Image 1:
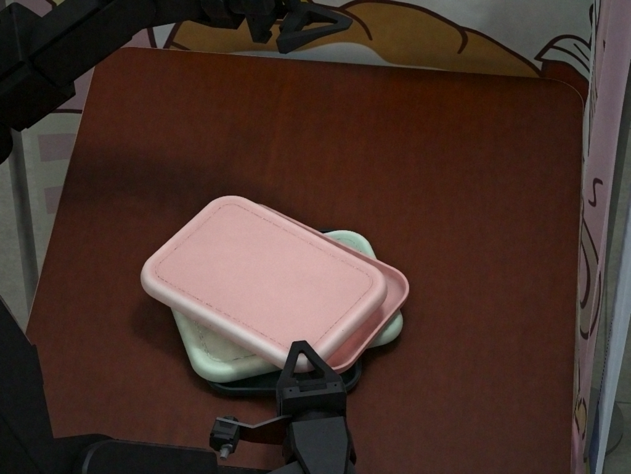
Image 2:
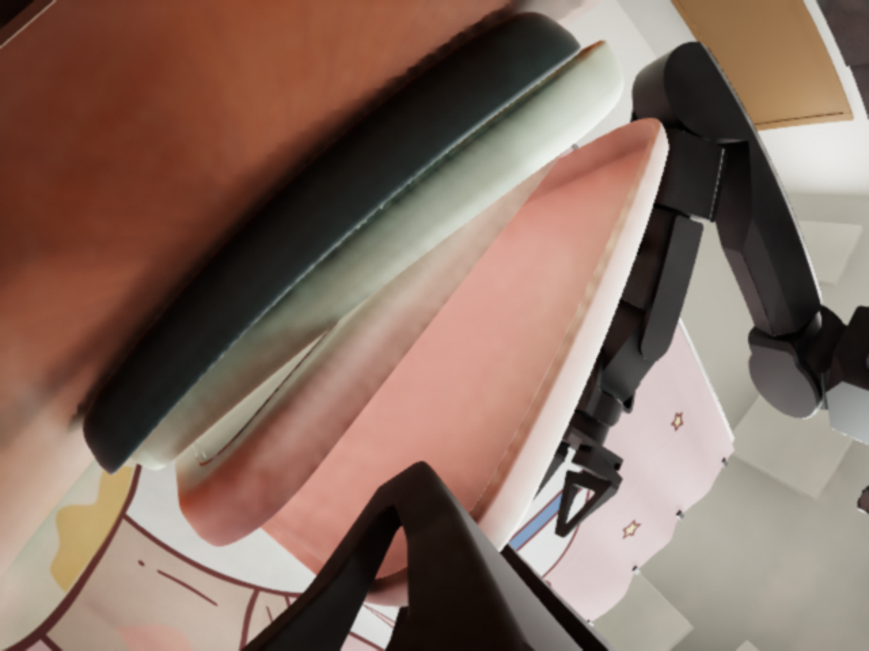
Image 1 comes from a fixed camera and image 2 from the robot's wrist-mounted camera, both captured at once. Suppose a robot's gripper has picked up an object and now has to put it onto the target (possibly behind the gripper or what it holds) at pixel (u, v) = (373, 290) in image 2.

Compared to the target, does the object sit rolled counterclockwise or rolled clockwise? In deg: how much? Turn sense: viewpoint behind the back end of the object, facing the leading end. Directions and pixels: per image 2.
3° clockwise
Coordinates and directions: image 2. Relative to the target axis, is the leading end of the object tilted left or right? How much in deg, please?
1° left
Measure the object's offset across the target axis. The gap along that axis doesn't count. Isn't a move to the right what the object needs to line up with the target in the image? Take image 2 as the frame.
No
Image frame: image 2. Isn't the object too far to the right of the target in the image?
Yes
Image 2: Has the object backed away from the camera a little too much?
No
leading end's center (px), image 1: (263, 284)
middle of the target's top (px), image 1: (287, 283)
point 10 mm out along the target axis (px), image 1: (287, 277)
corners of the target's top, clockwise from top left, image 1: (241, 193), (421, 280), (336, 380), (152, 286)
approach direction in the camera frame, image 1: [-0.01, 0.69, 0.72]
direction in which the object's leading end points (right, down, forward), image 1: [0.00, 0.69, 0.72]
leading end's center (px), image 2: (448, 292)
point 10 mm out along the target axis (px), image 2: (388, 306)
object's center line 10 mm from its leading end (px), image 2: (463, 309)
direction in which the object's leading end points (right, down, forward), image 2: [-0.64, -0.70, -0.31]
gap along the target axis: 18.4 mm
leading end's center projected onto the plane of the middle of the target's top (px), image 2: (420, 260)
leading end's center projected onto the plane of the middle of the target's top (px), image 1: (264, 296)
